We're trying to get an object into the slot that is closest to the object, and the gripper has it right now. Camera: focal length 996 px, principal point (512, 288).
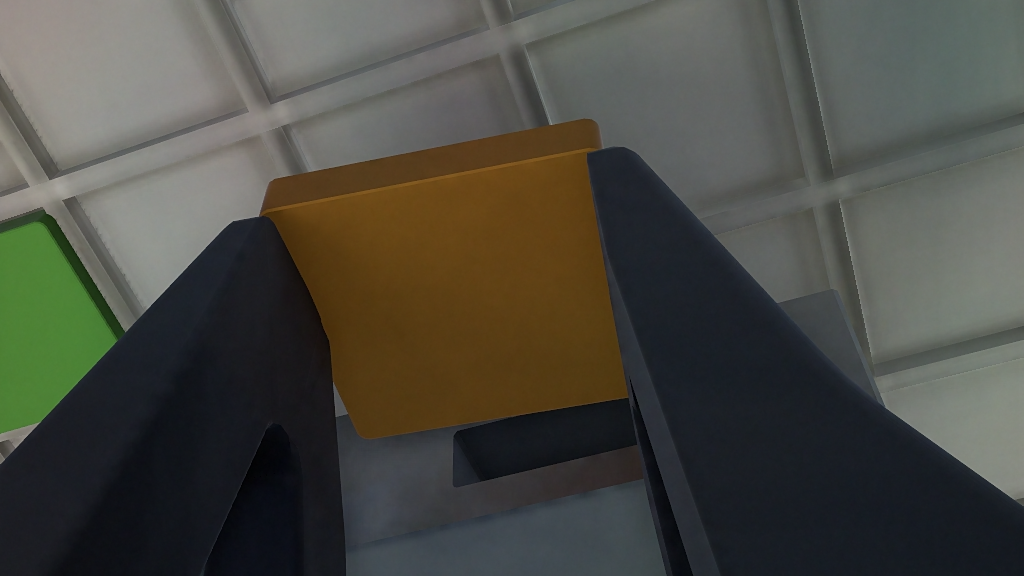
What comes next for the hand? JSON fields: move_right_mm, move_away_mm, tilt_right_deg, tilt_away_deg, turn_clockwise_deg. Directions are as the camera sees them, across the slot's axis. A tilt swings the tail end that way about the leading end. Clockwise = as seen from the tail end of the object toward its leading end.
{"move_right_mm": 6.9, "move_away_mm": -3.4, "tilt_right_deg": -7, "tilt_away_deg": 1, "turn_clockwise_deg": 0}
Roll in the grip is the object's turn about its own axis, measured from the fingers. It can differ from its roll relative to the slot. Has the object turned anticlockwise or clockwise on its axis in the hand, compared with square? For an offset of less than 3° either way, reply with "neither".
neither
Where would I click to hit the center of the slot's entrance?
(597, 424)
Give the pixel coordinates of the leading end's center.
(500, 400)
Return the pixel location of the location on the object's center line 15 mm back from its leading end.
(461, 275)
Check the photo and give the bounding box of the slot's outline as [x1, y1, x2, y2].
[452, 359, 758, 488]
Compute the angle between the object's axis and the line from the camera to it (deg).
44°
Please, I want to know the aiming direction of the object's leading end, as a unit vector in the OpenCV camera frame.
[0.20, 0.74, 0.64]
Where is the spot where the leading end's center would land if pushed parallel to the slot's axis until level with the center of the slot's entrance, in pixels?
(517, 432)
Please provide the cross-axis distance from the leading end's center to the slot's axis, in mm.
7.7 mm
